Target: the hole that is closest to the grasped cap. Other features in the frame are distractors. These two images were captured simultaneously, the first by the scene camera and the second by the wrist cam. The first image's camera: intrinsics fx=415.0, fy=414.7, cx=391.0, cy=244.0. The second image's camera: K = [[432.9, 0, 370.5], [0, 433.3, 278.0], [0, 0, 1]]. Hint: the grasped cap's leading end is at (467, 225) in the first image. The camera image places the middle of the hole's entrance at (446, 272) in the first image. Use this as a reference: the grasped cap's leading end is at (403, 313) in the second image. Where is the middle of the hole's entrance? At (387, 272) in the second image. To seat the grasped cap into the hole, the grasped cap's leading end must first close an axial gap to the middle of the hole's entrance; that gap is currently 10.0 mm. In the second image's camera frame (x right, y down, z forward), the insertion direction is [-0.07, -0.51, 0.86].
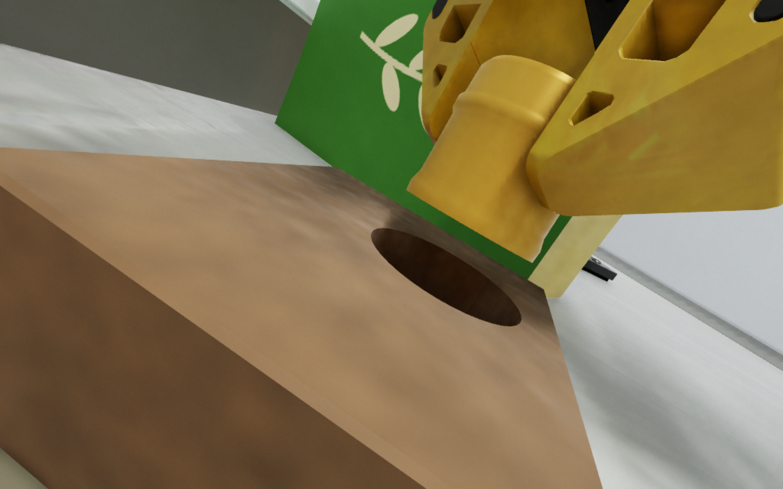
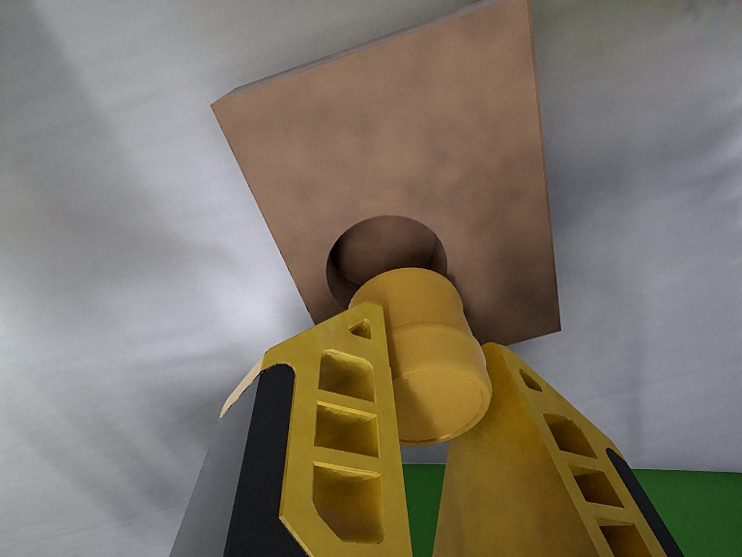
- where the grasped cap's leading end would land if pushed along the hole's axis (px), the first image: (446, 260)
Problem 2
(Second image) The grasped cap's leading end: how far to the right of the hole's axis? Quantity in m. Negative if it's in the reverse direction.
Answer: 0.002
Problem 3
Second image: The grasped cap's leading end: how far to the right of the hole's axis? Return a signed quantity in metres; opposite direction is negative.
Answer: 0.002
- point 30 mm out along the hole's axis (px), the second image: (399, 333)
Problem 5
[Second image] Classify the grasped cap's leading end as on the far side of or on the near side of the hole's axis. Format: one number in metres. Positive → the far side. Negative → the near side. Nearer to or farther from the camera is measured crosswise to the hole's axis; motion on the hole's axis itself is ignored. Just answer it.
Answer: 0.009
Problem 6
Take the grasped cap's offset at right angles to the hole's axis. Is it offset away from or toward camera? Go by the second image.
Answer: Away
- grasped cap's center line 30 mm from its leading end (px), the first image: (537, 110)
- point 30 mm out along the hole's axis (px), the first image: (521, 148)
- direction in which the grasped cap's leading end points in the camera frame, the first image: [-0.49, 0.86, 0.15]
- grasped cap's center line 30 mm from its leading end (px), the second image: (424, 396)
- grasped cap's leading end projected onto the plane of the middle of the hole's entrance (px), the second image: (399, 295)
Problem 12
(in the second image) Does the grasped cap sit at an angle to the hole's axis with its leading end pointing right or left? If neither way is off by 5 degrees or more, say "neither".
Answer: neither
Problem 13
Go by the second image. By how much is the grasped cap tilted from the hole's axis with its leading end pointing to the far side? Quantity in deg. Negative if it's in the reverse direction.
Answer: -7
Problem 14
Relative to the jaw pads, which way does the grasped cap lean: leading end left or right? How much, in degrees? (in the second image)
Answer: left, 1 degree
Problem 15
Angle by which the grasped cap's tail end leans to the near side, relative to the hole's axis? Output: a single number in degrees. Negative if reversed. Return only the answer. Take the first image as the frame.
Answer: -7
